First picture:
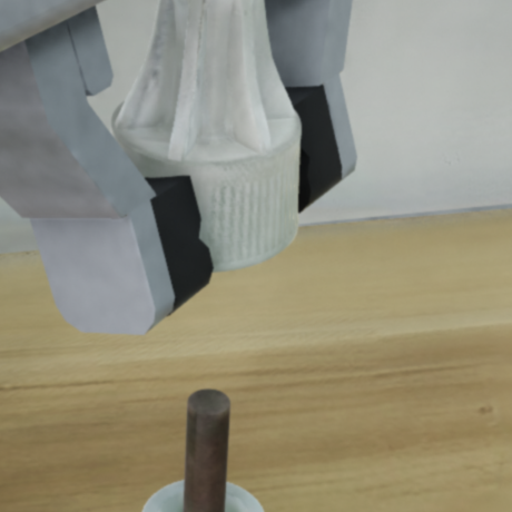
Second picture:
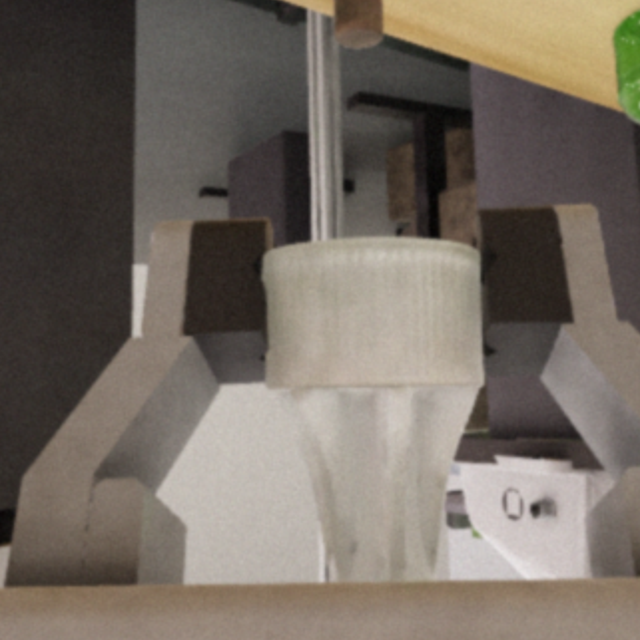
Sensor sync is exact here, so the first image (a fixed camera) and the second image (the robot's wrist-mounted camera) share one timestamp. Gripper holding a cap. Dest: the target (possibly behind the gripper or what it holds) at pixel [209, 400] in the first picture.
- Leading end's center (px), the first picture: (202, 223)
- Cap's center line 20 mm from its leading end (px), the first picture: (206, 103)
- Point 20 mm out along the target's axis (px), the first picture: (214, 294)
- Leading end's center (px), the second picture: (369, 256)
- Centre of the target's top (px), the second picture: (359, 39)
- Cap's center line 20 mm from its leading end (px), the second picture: (375, 411)
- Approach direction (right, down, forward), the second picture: [-0.03, -0.99, 0.16]
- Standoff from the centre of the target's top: 31 mm
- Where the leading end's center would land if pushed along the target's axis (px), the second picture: (362, 30)
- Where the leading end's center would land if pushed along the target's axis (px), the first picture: (195, 392)
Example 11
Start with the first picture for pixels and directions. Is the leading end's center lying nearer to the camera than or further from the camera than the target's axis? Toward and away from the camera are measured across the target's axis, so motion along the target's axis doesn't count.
Further
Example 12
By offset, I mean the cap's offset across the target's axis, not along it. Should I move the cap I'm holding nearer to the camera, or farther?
I should move it nearer.
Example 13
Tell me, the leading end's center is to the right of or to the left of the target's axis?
Left
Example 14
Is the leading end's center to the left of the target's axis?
Yes
